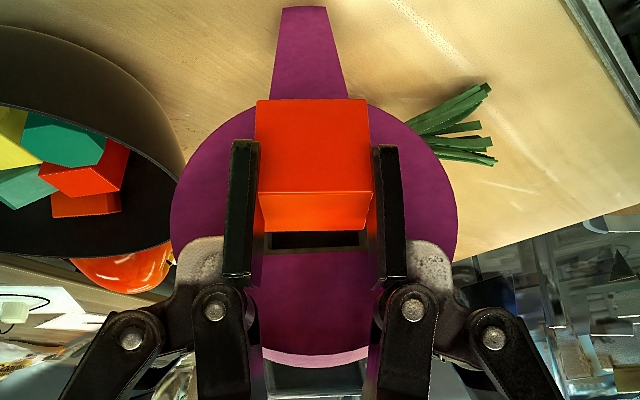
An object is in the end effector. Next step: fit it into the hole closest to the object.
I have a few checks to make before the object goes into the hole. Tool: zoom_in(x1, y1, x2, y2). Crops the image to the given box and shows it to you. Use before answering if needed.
zoom_in(220, 120, 420, 320)
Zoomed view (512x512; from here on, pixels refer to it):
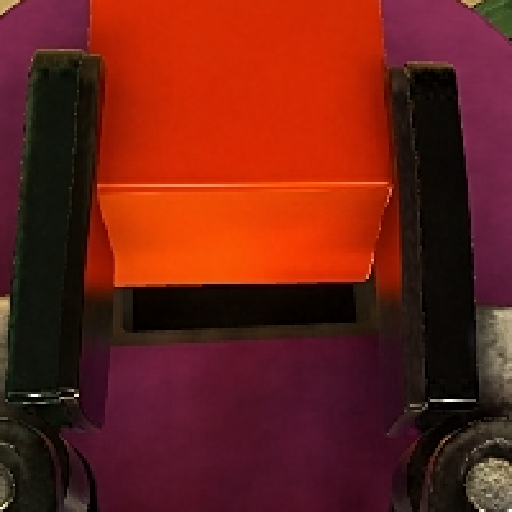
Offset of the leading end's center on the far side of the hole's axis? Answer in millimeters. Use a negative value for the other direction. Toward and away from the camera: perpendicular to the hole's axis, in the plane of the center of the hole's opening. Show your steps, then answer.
Leading end at [236, 174], hole at [241, 217]
Gap along the axis ≈ 16.6 mm
Pushed straight in, it lands at [237, 229]
Its miss has a component of 11.6 px closer to the camera
Scale that way ≈ 6.25 px/mm
Offset = 11.6 / 6.25 = 1.9 mm
Answer: -1.9
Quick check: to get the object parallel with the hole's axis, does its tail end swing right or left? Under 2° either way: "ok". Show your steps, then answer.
Leading end at [236, 174]
20 mm back along its center line: [236, 93]
If it were straight, that would be at [235, 90]
The difference has a component of 1.4 px right
At about 8.74 px/mm, that's 1.4 / 8.74 = 0.2 mm
Its tail end leans asin(0.2 / 20) = 1° that way, so its leading end points left
Answer: ok
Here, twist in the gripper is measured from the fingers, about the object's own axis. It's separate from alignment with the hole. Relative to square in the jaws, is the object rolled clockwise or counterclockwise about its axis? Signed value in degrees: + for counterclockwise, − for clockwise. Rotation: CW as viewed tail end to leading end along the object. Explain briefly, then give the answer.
Across its leading end, its midline runs from [111, 175] to [361, 172]
Square in the fingers, that would run from [111, 172] to [361, 175]
So it's rolled about 2° counterclockwise
Answer: 2
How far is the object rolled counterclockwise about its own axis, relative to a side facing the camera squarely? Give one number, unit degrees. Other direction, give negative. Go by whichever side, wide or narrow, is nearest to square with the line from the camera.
1
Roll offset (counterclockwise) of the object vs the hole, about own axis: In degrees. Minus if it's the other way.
-2
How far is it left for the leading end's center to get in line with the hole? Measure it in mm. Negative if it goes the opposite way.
-0.6
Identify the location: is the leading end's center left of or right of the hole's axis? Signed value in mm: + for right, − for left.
-0.6
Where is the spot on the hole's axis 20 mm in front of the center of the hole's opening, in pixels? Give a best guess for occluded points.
[241, 148]
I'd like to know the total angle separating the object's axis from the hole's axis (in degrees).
1°
